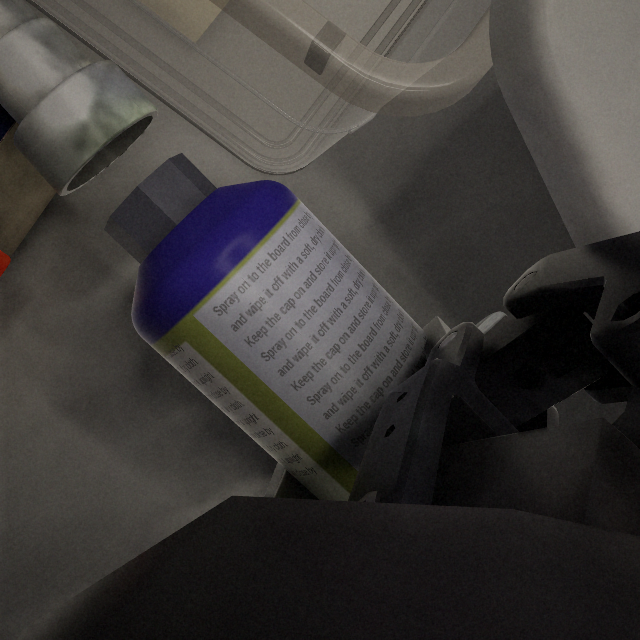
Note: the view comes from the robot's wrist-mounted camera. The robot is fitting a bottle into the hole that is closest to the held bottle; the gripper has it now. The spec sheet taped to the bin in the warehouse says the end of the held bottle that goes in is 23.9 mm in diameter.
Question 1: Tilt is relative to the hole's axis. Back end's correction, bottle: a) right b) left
b
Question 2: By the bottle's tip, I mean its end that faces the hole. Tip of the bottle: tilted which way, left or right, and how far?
3° to the left
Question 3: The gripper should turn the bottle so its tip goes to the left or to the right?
So the tip goes to the right.
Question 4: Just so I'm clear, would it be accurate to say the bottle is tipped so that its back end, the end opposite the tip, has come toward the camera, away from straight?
Yes
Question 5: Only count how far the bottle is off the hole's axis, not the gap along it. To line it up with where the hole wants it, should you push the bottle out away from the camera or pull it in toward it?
Push out
